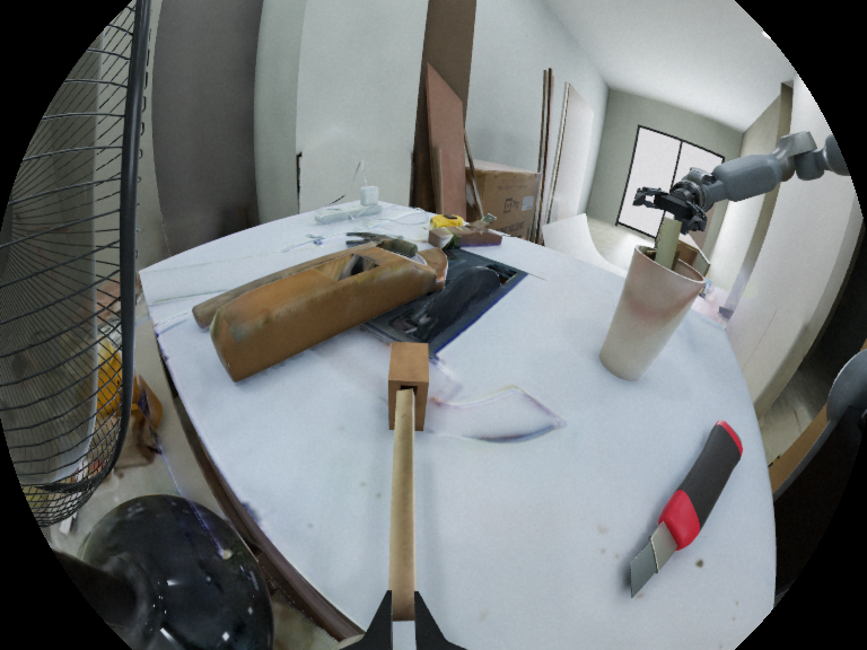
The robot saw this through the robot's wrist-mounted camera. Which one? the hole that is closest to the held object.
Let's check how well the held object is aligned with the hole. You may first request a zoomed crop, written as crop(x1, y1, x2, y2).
crop(350, 350, 470, 470)
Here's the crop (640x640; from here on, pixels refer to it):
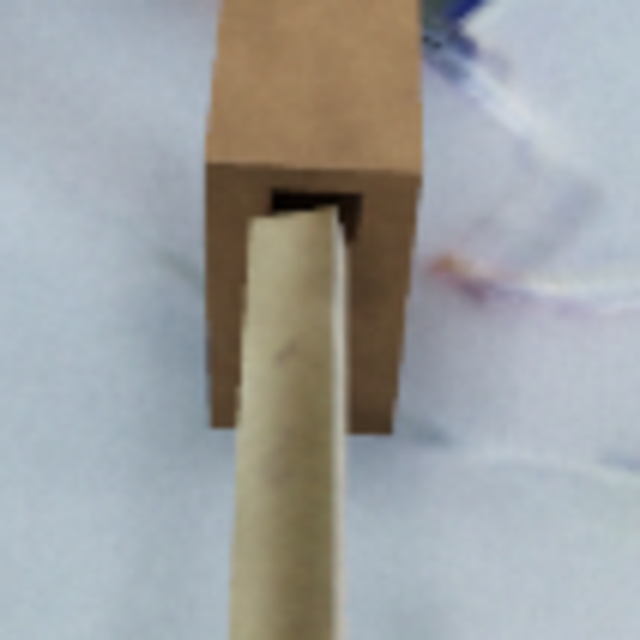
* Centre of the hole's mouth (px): [314, 214]
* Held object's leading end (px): [298, 233]
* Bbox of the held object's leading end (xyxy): [249, 206, 347, 260]
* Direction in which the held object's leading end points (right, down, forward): [-0.05, -0.52, 0.85]

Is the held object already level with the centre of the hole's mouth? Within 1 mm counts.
No
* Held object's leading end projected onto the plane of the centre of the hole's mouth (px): [302, 152]

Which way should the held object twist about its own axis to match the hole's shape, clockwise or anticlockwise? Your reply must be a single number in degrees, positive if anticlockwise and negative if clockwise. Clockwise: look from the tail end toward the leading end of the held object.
-15

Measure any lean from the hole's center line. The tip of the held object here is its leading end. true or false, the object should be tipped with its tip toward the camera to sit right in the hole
true

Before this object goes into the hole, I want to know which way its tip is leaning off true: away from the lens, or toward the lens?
Away from the lens

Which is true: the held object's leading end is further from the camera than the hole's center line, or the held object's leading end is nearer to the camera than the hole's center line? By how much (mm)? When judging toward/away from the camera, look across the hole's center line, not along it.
10 mm nearer

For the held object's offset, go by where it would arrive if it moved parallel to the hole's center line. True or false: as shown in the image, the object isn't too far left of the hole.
False

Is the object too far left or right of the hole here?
left
